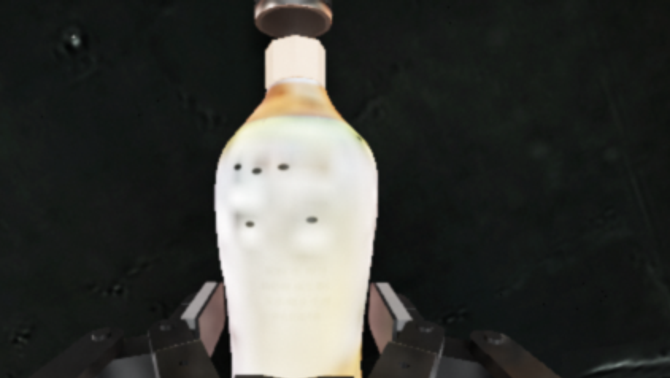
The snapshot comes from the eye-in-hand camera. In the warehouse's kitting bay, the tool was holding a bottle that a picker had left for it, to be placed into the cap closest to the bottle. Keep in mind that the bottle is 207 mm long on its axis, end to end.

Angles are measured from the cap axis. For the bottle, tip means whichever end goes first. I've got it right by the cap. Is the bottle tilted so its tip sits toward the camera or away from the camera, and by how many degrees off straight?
Tip away from the camera, 5°

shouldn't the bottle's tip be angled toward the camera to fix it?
yes

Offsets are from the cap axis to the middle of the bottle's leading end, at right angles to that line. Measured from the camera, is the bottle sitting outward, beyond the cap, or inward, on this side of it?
Outward

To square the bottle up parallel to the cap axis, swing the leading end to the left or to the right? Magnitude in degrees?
1 degree right
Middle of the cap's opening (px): [293, 23]
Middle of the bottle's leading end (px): [295, 50]
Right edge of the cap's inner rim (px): [326, 24]
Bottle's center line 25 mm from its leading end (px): [295, 111]
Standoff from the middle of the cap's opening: 8 mm
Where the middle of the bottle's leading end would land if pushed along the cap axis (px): [295, 29]
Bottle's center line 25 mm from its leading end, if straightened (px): [294, 112]
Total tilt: 6 degrees
